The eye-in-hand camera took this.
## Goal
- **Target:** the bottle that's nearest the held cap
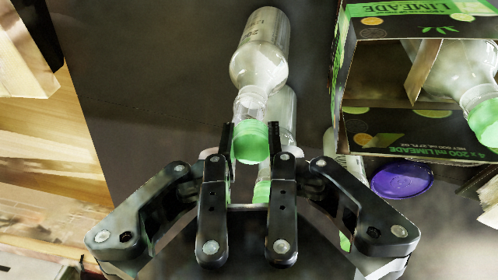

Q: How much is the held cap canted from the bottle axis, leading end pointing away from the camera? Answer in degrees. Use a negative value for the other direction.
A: 9
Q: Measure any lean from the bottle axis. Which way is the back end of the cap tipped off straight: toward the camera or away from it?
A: The back end is tipped toward the camera.
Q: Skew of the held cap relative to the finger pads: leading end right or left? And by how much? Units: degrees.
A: 0°
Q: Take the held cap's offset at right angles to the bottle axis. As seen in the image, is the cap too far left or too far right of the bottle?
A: Too far right
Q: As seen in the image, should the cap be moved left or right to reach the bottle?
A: Left
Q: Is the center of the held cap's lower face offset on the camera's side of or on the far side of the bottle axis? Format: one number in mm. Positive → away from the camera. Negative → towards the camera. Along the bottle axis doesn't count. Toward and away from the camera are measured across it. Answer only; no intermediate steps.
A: 4.7
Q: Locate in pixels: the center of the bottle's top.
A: (246, 124)
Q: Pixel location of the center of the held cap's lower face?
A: (251, 134)
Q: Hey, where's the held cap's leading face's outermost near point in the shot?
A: (254, 118)
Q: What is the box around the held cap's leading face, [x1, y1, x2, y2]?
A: [232, 118, 269, 148]
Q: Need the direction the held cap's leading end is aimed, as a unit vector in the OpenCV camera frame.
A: [0.01, -0.60, 0.80]
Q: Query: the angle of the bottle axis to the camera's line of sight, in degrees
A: 42°
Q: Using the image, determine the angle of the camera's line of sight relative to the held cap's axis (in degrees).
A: 36°
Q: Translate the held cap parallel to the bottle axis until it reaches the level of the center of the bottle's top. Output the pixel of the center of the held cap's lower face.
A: (252, 130)
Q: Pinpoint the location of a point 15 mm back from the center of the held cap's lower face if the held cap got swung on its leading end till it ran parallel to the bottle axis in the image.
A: (248, 149)
